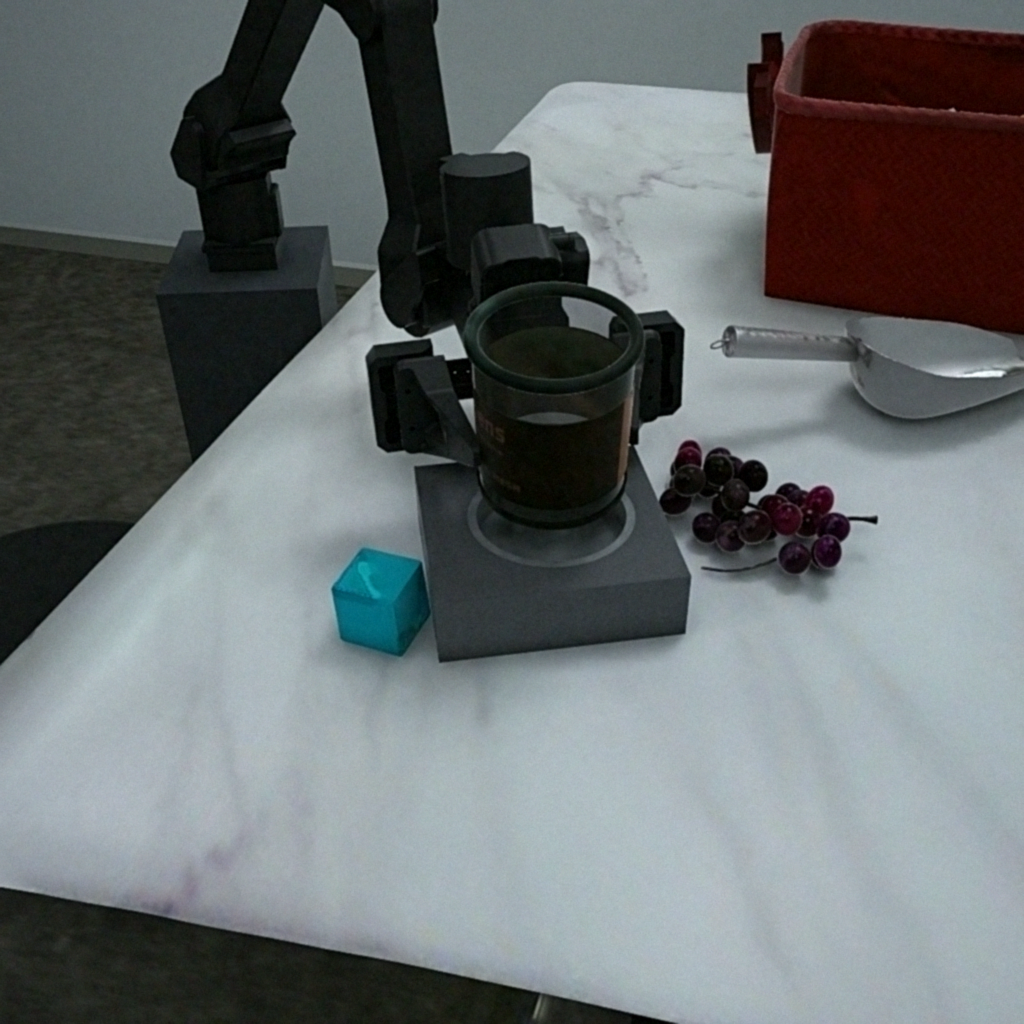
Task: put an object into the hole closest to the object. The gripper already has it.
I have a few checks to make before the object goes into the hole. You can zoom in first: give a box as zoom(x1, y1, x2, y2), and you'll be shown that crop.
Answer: zoom(390, 260, 770, 640)
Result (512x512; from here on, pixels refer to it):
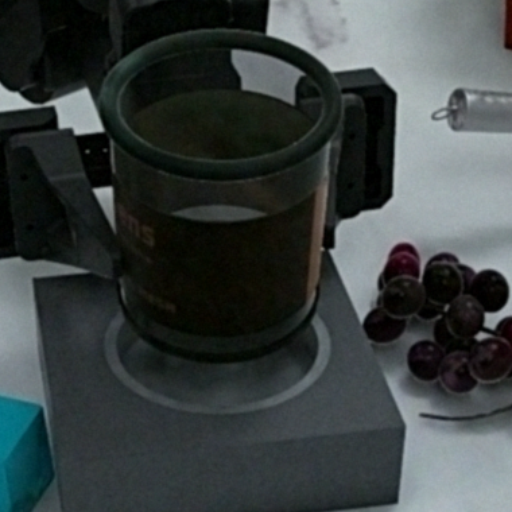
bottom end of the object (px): (218, 293)
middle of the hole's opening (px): (217, 341)
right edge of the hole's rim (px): (318, 342)
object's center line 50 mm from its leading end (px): (219, 199)
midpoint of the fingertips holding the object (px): (227, 255)
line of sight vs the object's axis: 47°
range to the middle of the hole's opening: 65.2 cm
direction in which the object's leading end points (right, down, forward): [0.02, 0.72, 0.70]
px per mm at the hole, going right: 2.3
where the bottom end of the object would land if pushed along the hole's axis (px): (217, 342)
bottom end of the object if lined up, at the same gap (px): (217, 293)
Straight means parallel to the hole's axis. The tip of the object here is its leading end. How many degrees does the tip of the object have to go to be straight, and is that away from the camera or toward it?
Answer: 8°, toward the camera
